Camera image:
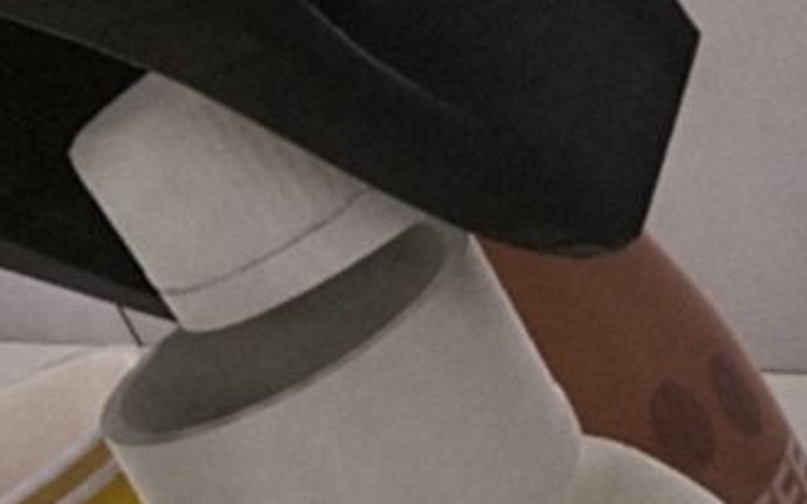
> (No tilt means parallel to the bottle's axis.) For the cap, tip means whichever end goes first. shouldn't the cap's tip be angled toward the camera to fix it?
no
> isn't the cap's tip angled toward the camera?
yes
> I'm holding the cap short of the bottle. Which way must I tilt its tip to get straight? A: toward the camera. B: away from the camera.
B
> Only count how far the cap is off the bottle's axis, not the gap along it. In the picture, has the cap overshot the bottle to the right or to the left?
It has overshot to the right.
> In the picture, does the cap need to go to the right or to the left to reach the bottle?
It needs to go to the left.
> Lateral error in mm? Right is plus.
11.9 mm
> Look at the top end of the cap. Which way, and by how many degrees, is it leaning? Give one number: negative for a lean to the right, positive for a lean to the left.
+5.7°
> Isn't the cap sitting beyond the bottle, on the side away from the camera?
Yes
